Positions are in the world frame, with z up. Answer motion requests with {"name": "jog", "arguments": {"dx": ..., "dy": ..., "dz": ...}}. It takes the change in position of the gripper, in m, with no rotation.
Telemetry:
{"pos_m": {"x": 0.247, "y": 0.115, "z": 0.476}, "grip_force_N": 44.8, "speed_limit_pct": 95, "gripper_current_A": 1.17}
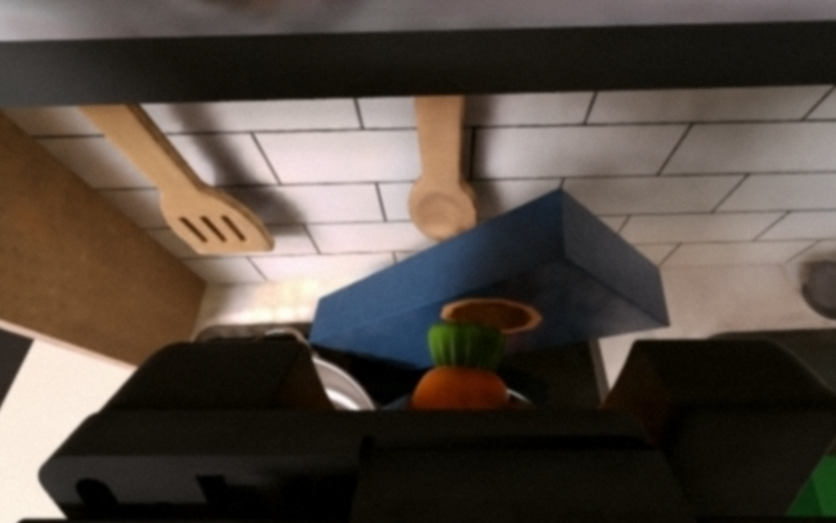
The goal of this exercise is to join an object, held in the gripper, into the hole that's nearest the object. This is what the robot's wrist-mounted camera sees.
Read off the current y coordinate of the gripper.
0.115
